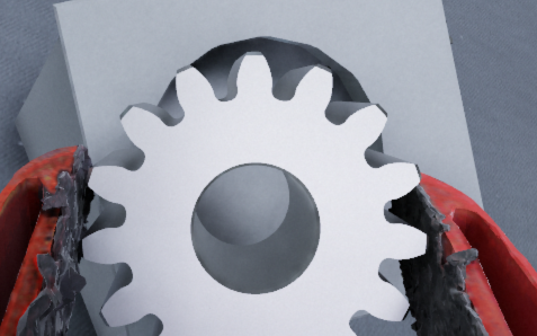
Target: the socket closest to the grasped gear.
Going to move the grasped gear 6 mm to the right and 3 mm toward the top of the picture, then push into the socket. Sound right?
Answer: No. Tilt the grasped gear's back end 4° toward the bottom of the picture, pivoting on its leading end. Then make that move, and guide it straight in.
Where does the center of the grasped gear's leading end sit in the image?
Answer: [241, 196]
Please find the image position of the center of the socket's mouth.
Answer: [265, 158]
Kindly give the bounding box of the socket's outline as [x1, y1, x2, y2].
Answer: [144, 38, 384, 277]
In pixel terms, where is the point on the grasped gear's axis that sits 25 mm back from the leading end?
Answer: [255, 228]
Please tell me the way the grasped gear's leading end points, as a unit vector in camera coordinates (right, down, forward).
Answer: [-0.04, 0.04, 1.00]
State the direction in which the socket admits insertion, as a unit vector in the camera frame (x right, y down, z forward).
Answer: [-0.06, -0.03, 1.00]
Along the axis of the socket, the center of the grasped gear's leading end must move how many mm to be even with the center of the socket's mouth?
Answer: Hard to tell from nearly end-on: probably 10 to 24 mm. A look from the side would settle it.
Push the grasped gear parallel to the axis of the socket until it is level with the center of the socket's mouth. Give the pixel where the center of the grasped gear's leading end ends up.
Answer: [232, 173]
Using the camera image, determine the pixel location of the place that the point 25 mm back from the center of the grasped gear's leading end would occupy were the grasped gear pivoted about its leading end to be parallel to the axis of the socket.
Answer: [260, 242]
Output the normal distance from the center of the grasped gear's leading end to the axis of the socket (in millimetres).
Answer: 7 mm
